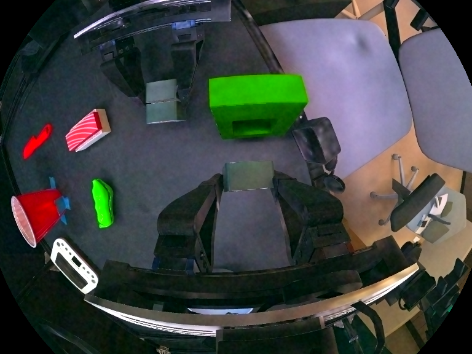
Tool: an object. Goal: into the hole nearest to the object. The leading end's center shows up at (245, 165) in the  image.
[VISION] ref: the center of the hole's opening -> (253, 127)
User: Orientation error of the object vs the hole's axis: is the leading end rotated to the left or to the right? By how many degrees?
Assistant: 0.6 deg left
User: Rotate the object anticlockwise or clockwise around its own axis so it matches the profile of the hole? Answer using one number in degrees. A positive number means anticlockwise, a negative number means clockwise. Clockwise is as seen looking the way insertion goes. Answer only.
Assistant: 10.6
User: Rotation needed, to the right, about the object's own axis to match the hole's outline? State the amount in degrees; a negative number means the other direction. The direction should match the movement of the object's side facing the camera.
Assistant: -10.6
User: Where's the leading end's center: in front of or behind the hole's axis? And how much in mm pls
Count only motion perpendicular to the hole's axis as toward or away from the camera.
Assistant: Hard to tell from this view: somewhere between 10.0 mm in front and 1.0 mm behind. A closer look or another angle would help.
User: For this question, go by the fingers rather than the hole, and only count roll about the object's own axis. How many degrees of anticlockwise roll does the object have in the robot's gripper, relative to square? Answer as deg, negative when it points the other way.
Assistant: -9.9
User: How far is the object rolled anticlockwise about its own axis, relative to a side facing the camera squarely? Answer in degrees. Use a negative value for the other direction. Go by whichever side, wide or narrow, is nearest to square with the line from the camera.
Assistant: -12.7
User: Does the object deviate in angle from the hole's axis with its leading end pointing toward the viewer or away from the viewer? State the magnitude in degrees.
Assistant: 0.0 deg
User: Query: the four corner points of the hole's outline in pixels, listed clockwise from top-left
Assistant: (231, 121), (278, 118), (271, 133), (233, 135)
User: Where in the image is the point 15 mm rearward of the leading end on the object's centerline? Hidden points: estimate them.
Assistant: (246, 182)
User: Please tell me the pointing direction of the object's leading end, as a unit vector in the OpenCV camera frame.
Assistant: [-0.09, -0.99, 0.08]
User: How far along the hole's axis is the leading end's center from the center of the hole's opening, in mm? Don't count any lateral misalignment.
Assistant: 33.5 mm
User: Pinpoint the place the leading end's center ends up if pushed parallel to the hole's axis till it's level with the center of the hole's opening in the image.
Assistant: (241, 127)
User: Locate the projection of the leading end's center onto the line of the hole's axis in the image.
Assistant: (257, 164)
